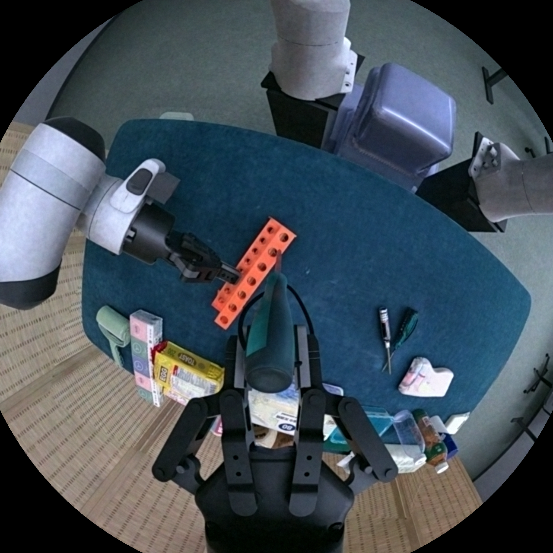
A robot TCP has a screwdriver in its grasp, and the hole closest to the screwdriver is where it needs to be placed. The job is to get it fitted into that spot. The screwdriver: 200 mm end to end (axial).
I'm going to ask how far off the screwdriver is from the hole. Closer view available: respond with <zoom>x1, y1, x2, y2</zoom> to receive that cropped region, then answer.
<zoom>230, 190, 330, 290</zoom>
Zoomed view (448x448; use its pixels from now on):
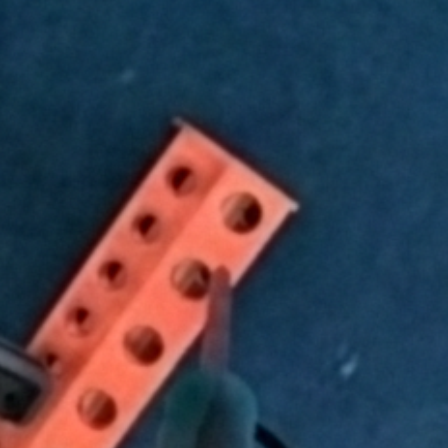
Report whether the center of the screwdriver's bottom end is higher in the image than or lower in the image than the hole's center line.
lower
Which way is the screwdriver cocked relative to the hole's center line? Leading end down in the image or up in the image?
up
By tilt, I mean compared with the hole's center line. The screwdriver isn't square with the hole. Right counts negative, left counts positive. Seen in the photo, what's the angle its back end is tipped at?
-3.7°
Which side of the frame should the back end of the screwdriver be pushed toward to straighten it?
Left
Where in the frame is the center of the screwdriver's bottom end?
(221, 267)
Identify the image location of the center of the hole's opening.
(240, 212)
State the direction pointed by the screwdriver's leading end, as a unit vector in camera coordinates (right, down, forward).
[0.04, -0.41, 0.91]
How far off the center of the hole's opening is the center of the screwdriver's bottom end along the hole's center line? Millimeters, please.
Hard to tell from nearly end-on: about 0 to 18 mm. A look from the side would settle it.
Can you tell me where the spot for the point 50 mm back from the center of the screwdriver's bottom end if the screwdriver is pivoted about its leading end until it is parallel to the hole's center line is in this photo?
(202, 278)
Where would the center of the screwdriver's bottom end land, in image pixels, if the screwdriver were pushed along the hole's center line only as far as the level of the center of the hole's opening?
(225, 265)
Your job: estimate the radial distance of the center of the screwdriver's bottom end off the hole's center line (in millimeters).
16.3 mm
